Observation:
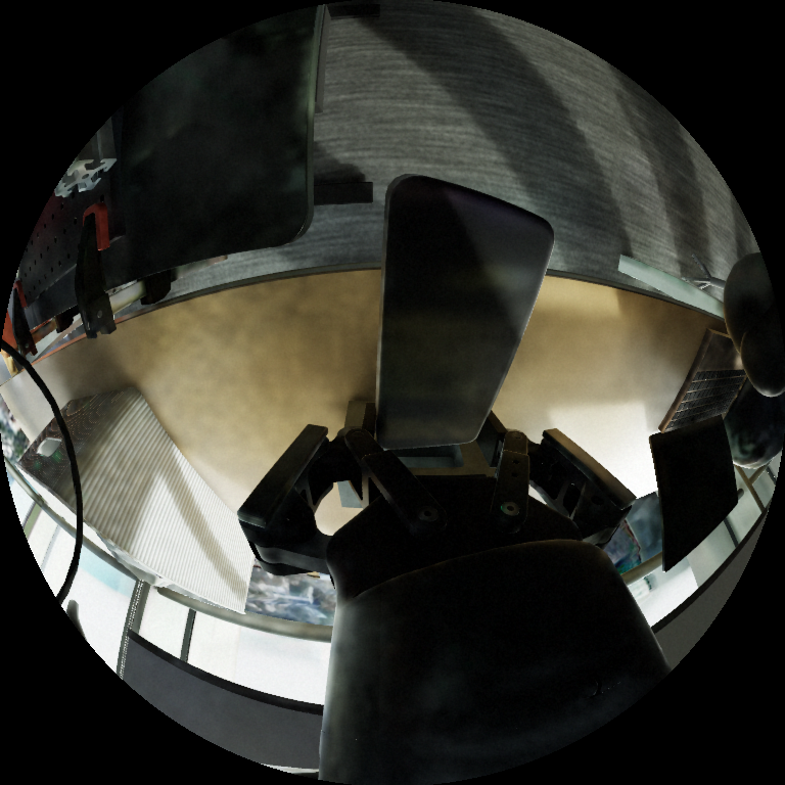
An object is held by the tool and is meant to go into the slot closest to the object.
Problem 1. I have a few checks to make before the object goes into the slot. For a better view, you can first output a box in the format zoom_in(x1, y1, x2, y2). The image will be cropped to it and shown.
zoom_in(210, 60, 660, 510)
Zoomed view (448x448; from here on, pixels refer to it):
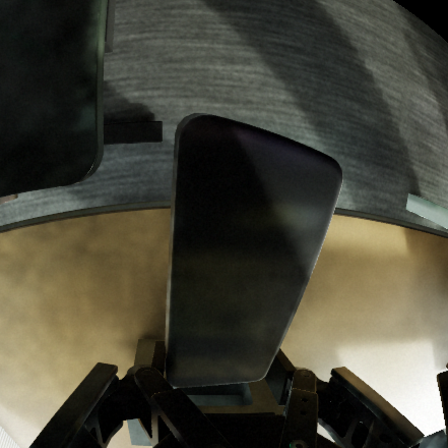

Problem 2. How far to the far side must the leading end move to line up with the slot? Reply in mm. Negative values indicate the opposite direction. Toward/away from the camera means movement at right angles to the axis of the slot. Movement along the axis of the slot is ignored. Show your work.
Leading end at [214, 373], slot at [204, 392]
Gap along the axis ≈ 20.6 mm
Pushed straight in, it lands at [210, 393]
Its miss has a component of 0.5 px to the near side
Scale that way ≈ 1.09 px/mm
Offset = 0.5 / 1.09 = 0.5 mm
Answer: 0.5

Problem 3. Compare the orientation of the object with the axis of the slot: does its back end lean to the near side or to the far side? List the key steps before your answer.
If it were straight, the object would be seen about 45° from end-on
It's seen about 34° from end-on
Its back end leans 45 - 34 = 11° to the near side, so its leading end points to the far side
Answer: near side

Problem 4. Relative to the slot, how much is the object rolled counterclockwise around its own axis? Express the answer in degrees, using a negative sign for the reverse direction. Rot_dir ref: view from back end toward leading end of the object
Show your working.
Across its leading end, its midline runs from [172, 375] to [253, 370]
Matched to the slot, that would run from [171, 372] to [254, 373]
So it's rolled about 5° counterclockwise
Answer: 5

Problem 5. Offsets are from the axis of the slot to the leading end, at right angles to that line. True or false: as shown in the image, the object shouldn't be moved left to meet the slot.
False

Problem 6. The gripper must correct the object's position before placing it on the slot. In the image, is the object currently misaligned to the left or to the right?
To the right

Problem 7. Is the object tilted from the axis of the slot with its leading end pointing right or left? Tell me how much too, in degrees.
left, 2°

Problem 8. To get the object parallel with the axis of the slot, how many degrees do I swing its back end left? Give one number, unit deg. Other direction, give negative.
2

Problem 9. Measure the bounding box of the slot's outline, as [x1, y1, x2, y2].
[155, 378, 253, 405]

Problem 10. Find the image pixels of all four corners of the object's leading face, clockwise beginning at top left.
[171, 364], [250, 359], [257, 382], [173, 389]

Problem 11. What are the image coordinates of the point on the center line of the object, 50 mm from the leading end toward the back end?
[227, 319]

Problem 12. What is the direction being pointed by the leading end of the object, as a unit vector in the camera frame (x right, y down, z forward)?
[-0.04, 0.67, 0.75]

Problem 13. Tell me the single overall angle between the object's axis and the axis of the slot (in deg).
11°

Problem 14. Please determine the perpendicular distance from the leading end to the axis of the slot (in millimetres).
4.3 mm
